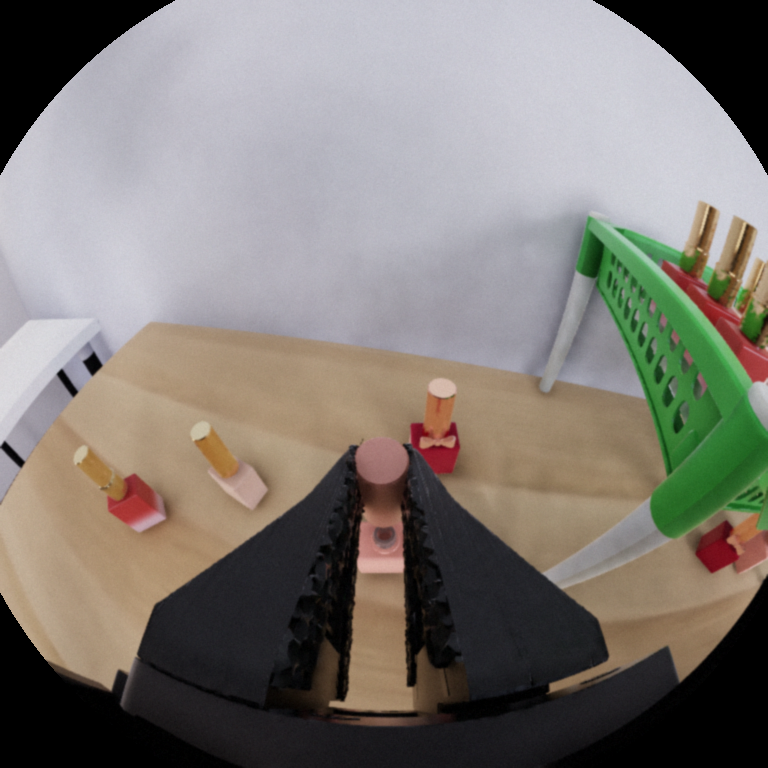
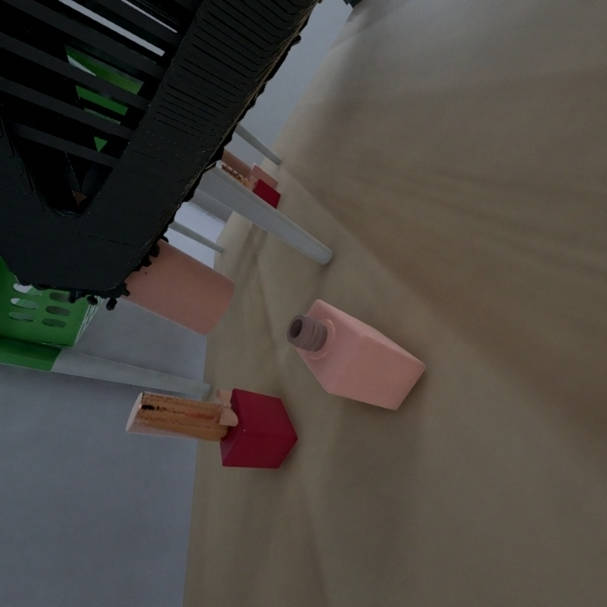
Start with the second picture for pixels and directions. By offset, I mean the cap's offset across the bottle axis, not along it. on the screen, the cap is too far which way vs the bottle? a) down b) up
a
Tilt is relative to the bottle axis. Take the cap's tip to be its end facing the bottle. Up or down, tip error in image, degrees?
Down 5.9°
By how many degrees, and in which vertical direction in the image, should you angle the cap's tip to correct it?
5.9° up
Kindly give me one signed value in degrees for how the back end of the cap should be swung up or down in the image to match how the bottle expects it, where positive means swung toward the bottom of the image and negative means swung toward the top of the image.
+5.9°
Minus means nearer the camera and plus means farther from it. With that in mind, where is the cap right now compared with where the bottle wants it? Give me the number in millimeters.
+1 mm
